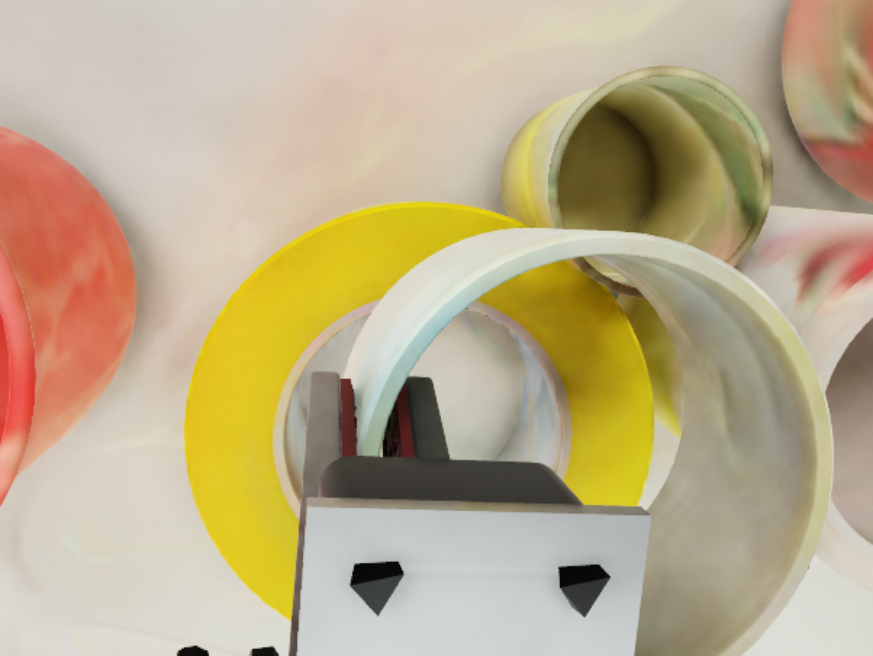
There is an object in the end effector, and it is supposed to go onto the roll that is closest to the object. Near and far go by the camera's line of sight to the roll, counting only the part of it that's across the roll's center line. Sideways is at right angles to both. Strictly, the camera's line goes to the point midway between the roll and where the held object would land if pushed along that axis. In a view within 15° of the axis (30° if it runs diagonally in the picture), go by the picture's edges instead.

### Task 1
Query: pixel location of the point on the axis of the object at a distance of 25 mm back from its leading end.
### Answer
x=556, y=441
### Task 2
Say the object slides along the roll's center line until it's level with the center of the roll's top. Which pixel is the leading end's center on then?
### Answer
x=502, y=380
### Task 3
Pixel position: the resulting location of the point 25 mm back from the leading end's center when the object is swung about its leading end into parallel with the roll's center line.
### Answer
x=547, y=448
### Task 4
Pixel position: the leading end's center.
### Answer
x=525, y=414
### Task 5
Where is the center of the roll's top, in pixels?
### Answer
x=424, y=440
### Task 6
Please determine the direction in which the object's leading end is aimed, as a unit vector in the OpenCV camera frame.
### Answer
[-0.15, -0.11, 0.98]
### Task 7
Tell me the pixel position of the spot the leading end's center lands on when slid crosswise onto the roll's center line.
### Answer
x=434, y=484
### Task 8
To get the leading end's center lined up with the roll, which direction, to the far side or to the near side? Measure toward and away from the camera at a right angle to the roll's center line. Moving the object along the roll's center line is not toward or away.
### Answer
far side
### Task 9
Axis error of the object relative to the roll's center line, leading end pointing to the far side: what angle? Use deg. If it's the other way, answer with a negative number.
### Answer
+1
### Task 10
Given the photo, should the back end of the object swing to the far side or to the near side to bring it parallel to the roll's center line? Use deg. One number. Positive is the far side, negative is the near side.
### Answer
+1
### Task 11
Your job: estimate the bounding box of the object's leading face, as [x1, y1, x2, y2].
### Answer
[340, 229, 698, 591]
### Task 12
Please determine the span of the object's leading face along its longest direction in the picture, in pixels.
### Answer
371
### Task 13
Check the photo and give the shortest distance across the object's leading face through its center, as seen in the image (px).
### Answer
351
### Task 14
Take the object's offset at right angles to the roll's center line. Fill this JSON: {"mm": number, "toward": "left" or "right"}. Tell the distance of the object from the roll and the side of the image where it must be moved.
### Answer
{"mm": 27, "toward": "left"}
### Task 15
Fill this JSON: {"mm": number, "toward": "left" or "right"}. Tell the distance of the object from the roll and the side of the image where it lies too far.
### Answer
{"mm": 27, "toward": "right"}
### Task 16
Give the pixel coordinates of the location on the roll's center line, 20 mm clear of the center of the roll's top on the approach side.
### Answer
x=430, y=465
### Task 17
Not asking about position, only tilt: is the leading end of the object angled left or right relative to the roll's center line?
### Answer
left
